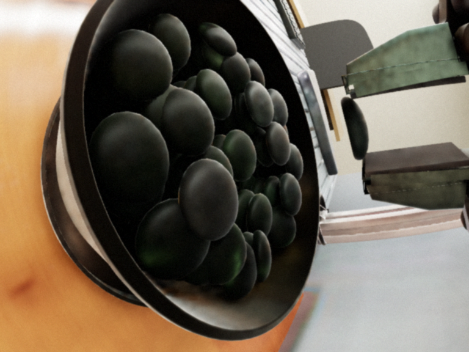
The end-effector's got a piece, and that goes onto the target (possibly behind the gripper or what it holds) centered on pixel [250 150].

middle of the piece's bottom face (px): (347, 129)
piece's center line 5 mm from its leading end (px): (362, 126)
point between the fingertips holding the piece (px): (347, 132)
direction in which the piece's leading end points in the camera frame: [-0.83, 0.17, 0.54]
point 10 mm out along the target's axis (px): (273, 145)
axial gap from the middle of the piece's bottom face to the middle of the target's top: 38 mm
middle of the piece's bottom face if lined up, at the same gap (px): (347, 128)
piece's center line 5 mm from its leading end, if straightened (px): (362, 126)
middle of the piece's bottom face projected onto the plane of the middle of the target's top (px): (248, 151)
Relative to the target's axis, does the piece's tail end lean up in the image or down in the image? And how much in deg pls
up, 1°
